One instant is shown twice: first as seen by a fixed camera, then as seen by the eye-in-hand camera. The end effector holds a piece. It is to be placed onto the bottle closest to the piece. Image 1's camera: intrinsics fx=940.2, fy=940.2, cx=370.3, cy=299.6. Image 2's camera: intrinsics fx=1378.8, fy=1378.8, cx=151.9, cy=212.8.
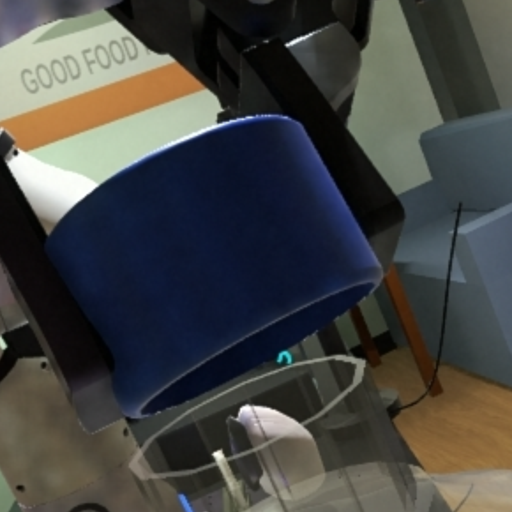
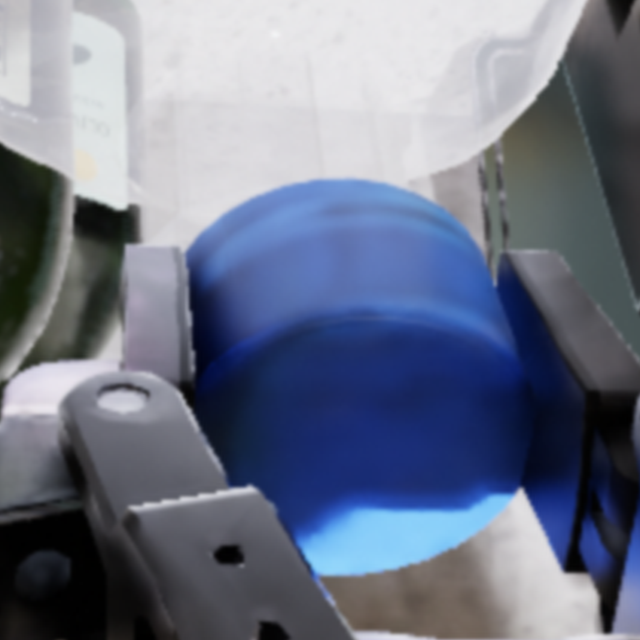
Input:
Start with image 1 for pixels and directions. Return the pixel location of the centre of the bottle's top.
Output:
[248, 412]
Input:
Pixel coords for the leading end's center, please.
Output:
[260, 349]
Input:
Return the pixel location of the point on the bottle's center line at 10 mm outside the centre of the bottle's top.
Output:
[220, 349]
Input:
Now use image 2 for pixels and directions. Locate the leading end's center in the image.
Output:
[325, 308]
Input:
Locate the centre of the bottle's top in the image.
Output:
[278, 266]
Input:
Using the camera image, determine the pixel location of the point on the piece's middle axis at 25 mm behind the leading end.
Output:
[352, 448]
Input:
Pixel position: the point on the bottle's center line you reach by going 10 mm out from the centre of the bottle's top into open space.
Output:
[284, 331]
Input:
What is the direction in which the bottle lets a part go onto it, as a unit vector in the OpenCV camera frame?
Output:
[-0.03, -0.81, 0.58]
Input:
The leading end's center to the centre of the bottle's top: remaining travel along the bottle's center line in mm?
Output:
7 mm
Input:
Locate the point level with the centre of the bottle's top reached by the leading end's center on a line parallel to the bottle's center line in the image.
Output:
[319, 261]
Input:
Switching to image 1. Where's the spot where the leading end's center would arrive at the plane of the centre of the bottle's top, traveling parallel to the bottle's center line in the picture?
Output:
[280, 394]
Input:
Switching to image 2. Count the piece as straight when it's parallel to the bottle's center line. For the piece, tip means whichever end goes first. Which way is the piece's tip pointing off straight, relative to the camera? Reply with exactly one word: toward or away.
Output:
away
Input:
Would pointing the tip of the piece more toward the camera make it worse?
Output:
No
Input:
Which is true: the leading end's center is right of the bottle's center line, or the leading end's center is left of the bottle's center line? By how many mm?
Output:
Right, 5 mm
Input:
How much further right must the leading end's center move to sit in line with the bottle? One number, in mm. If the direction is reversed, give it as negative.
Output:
-5
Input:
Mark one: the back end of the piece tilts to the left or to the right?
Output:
right
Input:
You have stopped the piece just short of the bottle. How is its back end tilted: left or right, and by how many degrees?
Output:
Right, 2°
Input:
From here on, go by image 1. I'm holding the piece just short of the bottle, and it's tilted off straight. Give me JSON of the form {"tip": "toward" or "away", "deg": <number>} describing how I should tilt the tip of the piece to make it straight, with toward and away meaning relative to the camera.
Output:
{"tip": "away", "deg": 19}
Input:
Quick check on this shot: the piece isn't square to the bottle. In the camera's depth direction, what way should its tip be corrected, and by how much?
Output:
Away from the camera, 19°
